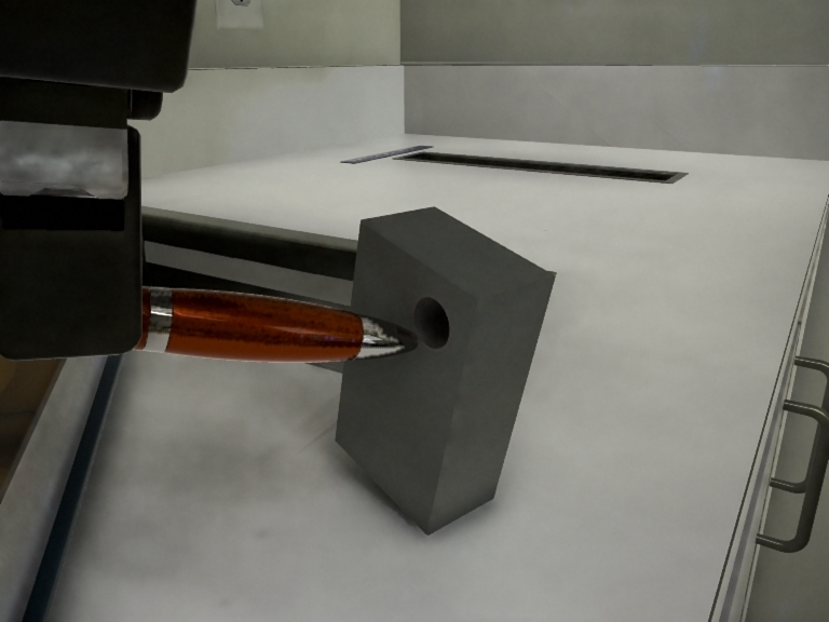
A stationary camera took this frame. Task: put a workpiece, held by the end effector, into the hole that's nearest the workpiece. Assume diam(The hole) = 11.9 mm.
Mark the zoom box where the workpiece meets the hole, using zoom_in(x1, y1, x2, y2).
zoom_in(250, 250, 500, 500)
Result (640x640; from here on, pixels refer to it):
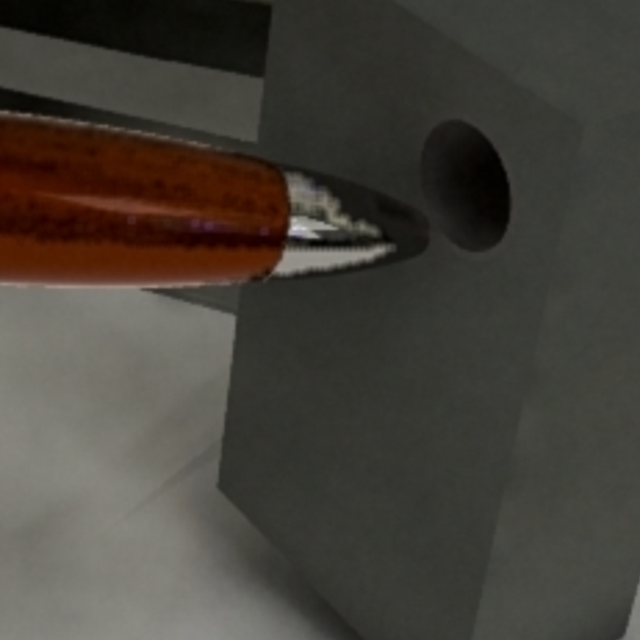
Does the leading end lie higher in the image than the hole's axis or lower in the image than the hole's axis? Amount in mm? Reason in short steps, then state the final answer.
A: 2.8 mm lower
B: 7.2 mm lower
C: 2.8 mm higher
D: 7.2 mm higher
Leading end at (422, 234), hole at (464, 186)
Gap along the axis ≈ 3.3 mm
Pushed straight in, it lands at (450, 224)
Its miss has a component of 32.4 px toward the bottom of the picture
Scale that way ≈ 11.5 px/mm
Offset = 32.4 / 11.5 = 2.8 mm
Final answer: A
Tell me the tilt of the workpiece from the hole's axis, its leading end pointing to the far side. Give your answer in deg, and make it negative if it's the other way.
-5
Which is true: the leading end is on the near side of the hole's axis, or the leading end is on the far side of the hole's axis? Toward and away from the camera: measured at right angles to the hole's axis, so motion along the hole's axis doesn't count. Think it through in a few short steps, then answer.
Leading end at (422, 234), hole at (464, 186)
Gap along the axis ≈ 3.3 mm
Pushed straight in, it lands at (450, 224)
Its miss has a component of 24.7 px to the far side
Scale that way ≈ 7.11 px/mm
Offset = 24.7 / 7.11 = 3.5 mm
Final answer: far side
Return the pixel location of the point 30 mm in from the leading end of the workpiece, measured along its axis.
(91, 206)
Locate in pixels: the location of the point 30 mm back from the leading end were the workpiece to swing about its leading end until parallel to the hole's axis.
(124, 333)
